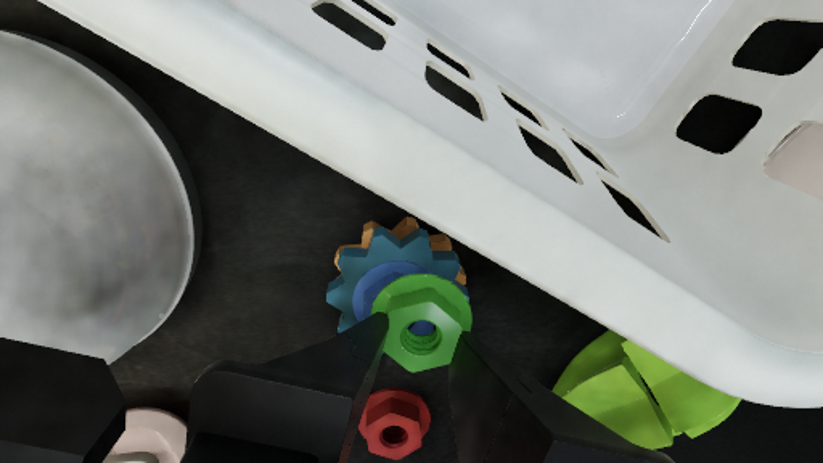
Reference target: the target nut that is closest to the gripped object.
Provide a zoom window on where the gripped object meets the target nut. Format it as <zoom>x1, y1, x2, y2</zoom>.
<zoom>330, 210, 550, 430</zoom>
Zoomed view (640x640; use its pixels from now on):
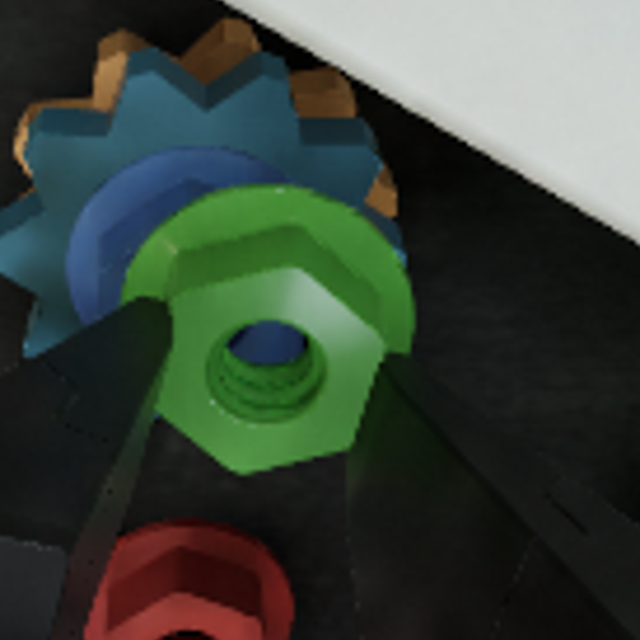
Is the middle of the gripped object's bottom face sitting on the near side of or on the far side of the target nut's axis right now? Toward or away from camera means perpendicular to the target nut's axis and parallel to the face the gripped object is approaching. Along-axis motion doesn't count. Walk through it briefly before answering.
Leading end at (266, 314), target nut at (200, 317)
Gap along the axis ≈ 6.3 mm
Pushed straight on, it lands at (263, 285)
Its miss has a component of 27.1 px to the near side
Scale that way ≈ 7.25 px/mm
Offset = 27.1 / 7.25 = 3.7 mm
Final answer: near side
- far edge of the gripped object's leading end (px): (272, 437)
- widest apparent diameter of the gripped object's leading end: 293 px
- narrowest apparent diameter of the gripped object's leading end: 256 px
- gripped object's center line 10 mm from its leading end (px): (266, 362)
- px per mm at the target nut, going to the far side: 7.2
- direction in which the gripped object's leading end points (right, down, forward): [0.02, -0.37, 0.93]
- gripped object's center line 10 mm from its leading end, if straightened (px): (271, 362)
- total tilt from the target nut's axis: 3 degrees
